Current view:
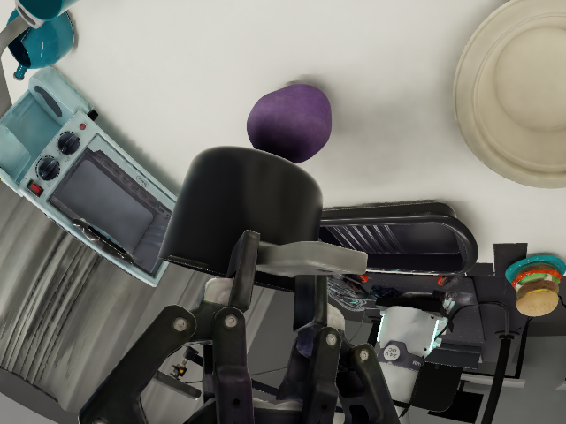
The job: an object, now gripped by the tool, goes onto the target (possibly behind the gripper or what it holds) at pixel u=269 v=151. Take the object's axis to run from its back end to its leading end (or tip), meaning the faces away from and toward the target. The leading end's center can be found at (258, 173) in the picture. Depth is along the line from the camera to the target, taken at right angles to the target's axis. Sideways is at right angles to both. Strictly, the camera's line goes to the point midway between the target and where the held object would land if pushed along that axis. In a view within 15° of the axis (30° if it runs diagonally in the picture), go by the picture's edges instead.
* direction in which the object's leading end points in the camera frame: [0.24, -0.94, 0.23]
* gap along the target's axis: 21.1 mm
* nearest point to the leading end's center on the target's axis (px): (258, 170)
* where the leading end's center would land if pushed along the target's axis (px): (269, 154)
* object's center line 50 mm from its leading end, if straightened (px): (229, 226)

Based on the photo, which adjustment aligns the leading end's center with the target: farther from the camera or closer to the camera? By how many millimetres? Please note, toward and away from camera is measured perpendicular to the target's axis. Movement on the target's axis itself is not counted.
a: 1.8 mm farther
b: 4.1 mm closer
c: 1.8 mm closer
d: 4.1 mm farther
b

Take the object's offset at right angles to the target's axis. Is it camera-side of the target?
No.

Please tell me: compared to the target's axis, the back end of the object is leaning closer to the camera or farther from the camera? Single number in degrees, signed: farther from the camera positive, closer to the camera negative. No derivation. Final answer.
+10

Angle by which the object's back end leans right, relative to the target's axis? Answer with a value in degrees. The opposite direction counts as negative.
+13

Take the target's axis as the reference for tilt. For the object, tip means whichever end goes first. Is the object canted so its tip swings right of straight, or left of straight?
Left
